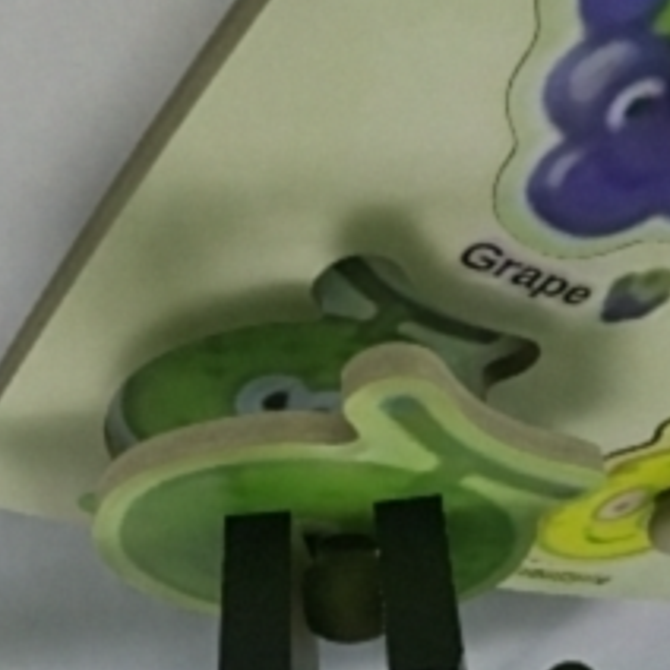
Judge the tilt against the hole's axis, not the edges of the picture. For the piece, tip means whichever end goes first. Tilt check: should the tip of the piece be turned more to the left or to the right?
left

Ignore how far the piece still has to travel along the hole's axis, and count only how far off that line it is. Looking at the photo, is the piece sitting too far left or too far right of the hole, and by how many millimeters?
Too far right, 1.0 mm

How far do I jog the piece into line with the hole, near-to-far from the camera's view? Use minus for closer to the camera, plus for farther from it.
+11.8 mm
